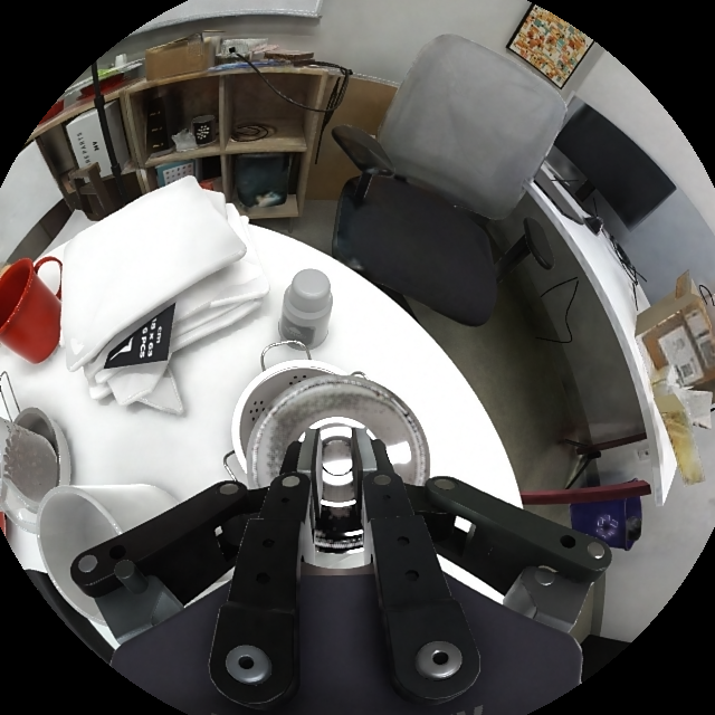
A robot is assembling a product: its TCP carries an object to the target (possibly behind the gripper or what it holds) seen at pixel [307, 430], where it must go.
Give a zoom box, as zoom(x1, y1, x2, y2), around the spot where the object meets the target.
zoom(140, 290, 530, 680)
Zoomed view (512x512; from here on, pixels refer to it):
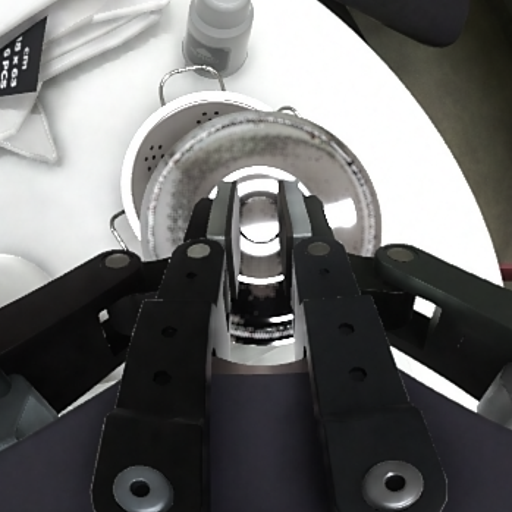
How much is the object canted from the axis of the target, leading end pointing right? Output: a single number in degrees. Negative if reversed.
11
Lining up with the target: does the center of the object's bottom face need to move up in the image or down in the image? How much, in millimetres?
up, 21.0 mm
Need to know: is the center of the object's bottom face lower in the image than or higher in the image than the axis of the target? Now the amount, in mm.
lower, 21.0 mm
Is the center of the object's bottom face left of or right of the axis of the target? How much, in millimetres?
right, 13.2 mm
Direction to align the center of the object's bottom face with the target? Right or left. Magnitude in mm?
left, 13.2 mm
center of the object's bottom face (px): (260, 224)
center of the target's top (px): (219, 183)
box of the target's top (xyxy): [122, 92, 314, 282]
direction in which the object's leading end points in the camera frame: [-0.06, 0.45, 0.89]
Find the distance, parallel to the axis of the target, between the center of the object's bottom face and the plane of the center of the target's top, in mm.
Unclear when looking along the axis: probably 33 to 53 mm. A look from the side would help.
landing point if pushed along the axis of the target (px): (244, 226)
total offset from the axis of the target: 24.8 mm
